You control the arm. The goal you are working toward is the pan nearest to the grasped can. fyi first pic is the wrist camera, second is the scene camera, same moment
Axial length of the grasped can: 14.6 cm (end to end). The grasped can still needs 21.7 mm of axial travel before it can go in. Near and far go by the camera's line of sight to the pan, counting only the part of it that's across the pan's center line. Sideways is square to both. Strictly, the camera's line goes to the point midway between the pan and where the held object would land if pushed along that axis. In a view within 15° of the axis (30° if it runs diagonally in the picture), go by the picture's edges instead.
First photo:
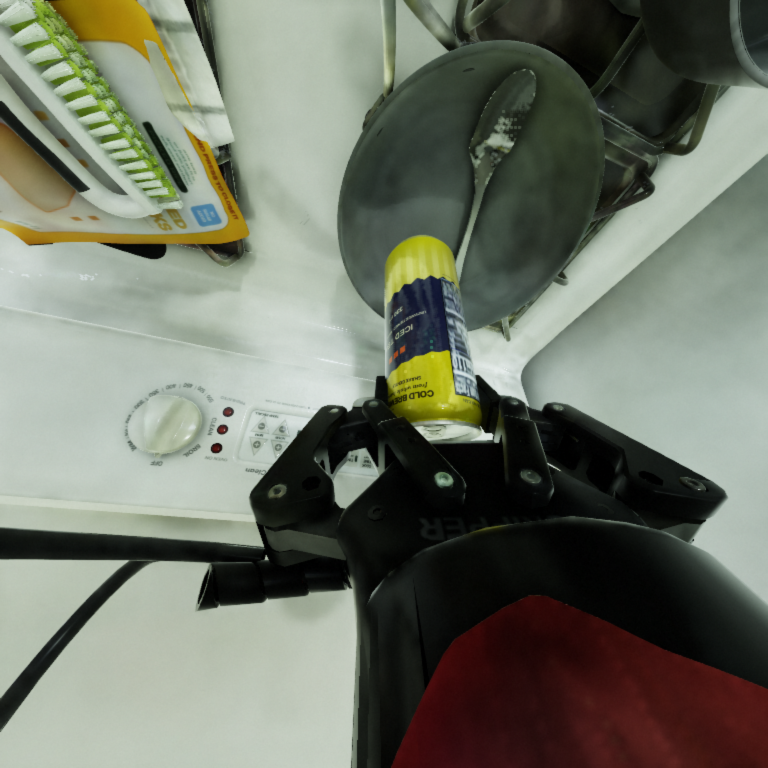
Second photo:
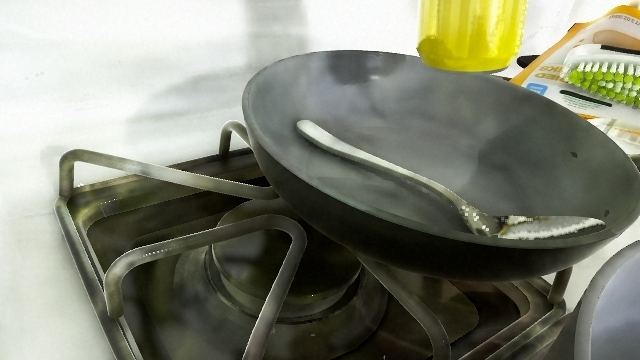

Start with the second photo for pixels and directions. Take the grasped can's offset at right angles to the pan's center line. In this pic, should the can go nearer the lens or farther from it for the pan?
Nearer
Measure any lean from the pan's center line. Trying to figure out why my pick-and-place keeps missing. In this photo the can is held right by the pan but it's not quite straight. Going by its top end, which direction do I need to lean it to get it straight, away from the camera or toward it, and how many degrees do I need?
Toward the camera, 2°
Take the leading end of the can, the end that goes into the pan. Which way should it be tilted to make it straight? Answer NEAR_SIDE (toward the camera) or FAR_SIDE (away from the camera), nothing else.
FAR_SIDE
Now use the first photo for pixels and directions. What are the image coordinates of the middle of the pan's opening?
(456, 244)
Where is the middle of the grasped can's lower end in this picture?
(418, 261)
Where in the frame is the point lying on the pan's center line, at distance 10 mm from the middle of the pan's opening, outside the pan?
(458, 249)
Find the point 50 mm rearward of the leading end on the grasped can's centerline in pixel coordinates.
(422, 308)
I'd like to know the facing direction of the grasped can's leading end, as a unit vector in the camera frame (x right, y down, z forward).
[0.00, -0.91, 0.42]
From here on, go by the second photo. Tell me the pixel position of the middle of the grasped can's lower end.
(464, 64)
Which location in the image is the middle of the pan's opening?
(436, 118)
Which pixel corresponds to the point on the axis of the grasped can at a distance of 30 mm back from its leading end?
(470, 8)
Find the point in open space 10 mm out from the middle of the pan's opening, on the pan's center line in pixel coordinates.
(441, 101)
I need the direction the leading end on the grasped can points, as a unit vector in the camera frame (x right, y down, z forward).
[0.04, 0.88, 0.47]
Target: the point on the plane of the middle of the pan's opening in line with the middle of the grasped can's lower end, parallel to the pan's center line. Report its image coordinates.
(453, 99)
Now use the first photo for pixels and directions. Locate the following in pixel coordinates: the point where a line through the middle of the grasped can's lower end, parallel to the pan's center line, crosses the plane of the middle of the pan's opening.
(416, 249)
